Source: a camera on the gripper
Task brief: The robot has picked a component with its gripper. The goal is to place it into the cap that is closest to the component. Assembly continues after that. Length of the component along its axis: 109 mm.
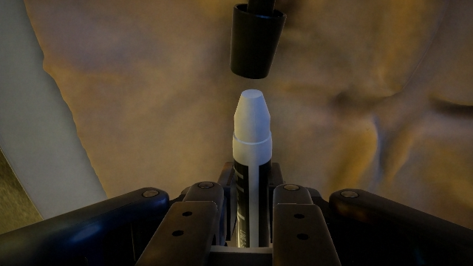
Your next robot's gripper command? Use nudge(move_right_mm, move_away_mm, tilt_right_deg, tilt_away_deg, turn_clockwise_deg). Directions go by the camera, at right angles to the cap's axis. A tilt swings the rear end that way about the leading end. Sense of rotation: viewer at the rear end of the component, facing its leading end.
nudge(-2.7, 9.8, -11, 0, 0)
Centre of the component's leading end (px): (251, 93)
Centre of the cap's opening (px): (249, 70)
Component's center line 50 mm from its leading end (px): (252, 190)
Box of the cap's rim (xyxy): [231, 63, 267, 78]
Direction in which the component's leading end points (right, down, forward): [-0.04, -0.84, -0.54]
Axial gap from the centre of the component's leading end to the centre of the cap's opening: 4.9 mm
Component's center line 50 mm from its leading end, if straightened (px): (233, 188)
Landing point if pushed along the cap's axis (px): (254, 81)
